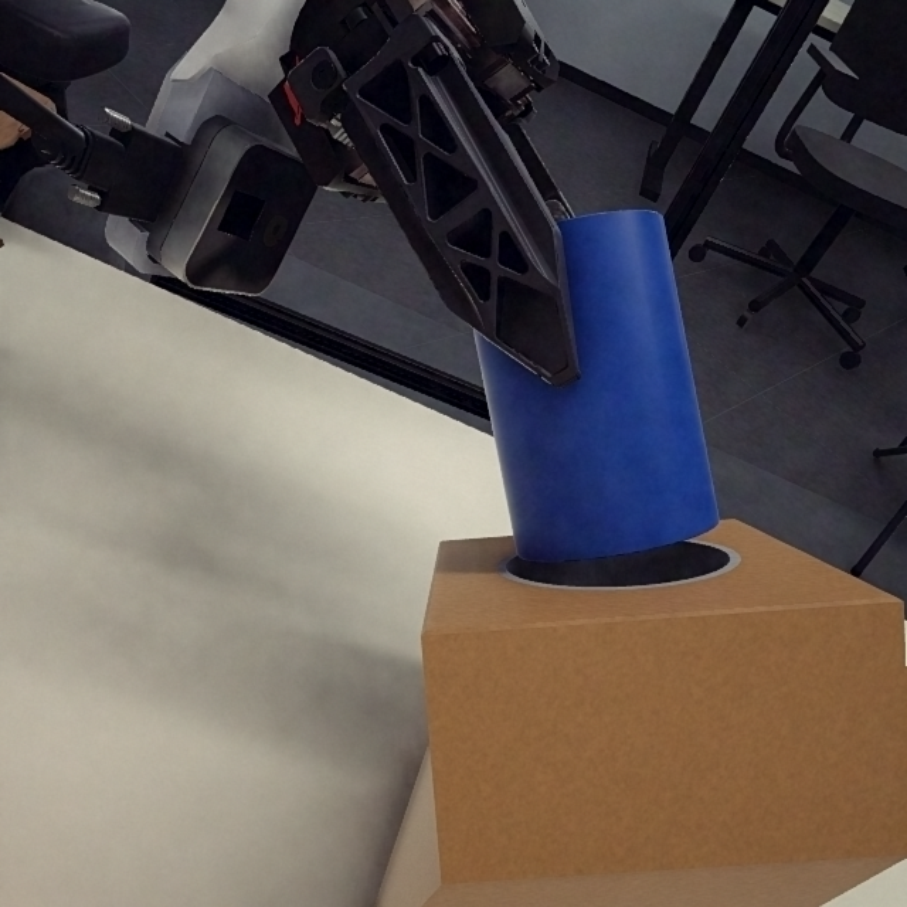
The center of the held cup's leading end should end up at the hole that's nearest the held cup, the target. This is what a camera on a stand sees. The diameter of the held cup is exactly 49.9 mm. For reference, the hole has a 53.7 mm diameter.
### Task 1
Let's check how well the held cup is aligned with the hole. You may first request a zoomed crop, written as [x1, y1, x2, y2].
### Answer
[330, 270, 860, 800]
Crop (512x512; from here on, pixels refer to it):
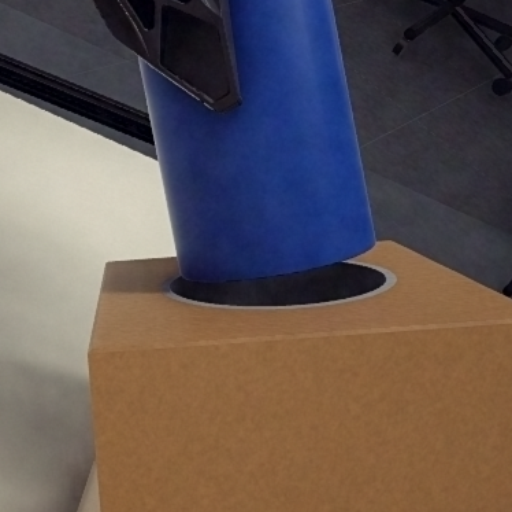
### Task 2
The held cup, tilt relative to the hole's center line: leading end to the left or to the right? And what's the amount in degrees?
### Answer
right, 6.9°
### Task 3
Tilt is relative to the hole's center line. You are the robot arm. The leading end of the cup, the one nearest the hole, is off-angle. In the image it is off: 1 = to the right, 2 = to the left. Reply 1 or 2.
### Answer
1
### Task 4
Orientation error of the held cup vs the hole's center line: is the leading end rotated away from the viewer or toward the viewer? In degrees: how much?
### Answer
toward, 1.0°
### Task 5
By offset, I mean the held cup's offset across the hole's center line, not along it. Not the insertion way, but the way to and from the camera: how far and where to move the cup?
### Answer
3 mm closer to the camera
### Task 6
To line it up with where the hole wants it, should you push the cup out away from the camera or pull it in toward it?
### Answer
Pull in
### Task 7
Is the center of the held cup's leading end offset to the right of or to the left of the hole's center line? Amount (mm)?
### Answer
right, 1 mm
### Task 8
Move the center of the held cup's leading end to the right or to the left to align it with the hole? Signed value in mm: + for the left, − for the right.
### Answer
1
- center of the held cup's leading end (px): (275, 257)
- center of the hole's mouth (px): (275, 280)
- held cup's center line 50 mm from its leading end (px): (239, 66)
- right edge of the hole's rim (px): (385, 275)
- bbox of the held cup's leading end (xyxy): [180, 236, 376, 282]
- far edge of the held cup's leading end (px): (275, 242)
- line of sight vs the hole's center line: 77.7°
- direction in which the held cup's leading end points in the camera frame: [0.19, 0.98, 0.03]
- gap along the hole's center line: 5 mm
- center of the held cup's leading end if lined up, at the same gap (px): (273, 260)
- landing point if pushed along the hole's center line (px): (277, 277)
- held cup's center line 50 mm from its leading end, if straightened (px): (263, 62)
